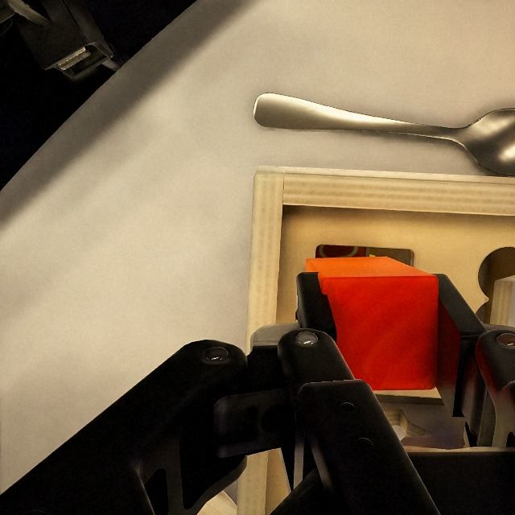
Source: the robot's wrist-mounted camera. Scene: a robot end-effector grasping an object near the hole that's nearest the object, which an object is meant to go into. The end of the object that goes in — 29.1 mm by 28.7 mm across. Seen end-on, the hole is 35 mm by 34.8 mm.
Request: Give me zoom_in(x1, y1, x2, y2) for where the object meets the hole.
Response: zoom_in(240, 170, 470, 400)
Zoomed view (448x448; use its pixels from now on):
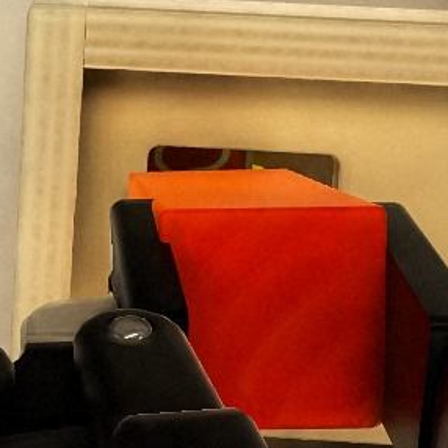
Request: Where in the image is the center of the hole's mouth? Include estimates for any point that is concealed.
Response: (236, 244)
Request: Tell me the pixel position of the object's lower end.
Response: (210, 251)
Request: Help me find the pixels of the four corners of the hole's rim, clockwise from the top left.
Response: (148, 144), (340, 154), (323, 340), (135, 331)
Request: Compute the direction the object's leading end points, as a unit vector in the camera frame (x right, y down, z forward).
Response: [0.01, -0.08, 1.00]
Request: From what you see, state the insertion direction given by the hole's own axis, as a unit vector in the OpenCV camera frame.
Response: [0.01, -0.16, 0.99]
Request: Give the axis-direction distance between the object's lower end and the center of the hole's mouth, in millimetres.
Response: 6.5 mm
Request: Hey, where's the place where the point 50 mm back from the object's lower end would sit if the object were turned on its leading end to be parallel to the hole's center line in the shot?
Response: (261, 335)
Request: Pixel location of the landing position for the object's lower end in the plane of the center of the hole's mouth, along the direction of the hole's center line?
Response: (205, 242)
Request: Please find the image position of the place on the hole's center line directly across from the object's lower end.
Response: (242, 252)
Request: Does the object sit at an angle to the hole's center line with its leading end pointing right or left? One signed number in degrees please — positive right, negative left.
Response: 0
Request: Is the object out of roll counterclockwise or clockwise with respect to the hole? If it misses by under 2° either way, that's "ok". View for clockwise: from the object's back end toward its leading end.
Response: counterclockwise
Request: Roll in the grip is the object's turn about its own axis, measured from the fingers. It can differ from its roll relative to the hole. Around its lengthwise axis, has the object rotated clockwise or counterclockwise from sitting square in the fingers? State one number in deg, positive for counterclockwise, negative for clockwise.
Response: 2
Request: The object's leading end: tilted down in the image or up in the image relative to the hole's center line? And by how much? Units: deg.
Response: down, 5°
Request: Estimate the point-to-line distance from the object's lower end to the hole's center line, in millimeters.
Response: 5.8 mm
